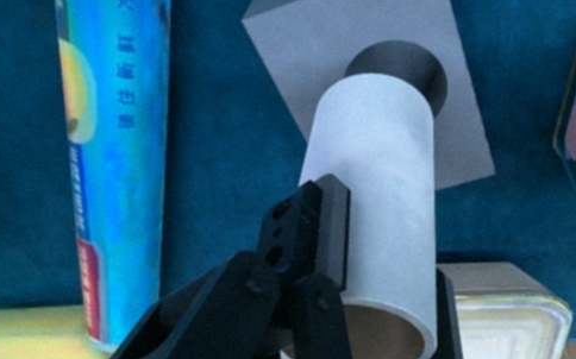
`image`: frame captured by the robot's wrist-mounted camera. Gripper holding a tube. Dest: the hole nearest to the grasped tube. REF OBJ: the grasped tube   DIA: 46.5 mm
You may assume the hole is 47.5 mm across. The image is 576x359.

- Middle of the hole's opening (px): (394,90)
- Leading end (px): (374,123)
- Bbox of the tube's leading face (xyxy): [315, 73, 432, 166]
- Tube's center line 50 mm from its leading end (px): (364,217)
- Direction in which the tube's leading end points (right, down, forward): [0.03, -0.73, 0.68]
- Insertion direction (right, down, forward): [-0.03, -0.65, 0.76]
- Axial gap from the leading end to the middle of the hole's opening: 32.8 mm
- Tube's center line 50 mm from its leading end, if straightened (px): (372,204)
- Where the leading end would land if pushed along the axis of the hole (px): (375,85)

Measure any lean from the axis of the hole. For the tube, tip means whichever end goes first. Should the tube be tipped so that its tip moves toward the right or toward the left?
Its tip should move toward the left.

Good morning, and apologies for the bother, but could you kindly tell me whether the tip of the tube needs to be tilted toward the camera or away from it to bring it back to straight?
Away

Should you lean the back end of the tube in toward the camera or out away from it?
toward

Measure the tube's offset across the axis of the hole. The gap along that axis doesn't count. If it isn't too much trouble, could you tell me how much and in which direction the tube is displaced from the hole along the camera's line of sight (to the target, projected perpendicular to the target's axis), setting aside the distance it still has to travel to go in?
2.8 mm toward the camera
